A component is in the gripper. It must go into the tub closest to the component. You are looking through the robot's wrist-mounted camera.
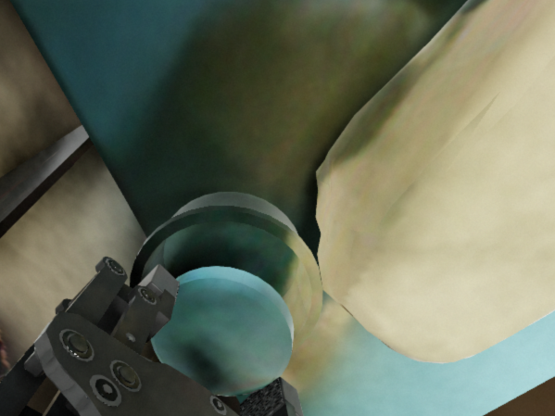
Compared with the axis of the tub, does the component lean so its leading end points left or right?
Right

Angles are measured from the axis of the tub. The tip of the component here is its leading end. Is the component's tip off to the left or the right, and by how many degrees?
The right, 5.9°

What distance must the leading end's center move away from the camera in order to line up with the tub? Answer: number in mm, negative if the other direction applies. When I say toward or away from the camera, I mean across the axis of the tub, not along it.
+10

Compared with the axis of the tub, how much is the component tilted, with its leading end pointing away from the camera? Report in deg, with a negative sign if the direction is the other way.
+1.1

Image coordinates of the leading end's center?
[224, 323]

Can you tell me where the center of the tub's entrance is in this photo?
[225, 298]

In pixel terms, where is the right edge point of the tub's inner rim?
[310, 309]

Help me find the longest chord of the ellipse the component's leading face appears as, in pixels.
135 px

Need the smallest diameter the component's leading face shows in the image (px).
109 px

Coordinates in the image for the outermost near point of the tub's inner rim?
[235, 221]

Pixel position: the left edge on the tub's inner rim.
[139, 286]

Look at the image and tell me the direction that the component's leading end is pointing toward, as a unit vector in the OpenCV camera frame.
[0.16, -0.48, 0.86]

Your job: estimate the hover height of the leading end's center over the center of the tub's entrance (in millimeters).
28 mm

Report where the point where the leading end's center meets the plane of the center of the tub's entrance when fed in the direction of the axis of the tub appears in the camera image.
[231, 276]

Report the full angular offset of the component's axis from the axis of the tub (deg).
6.0 degrees
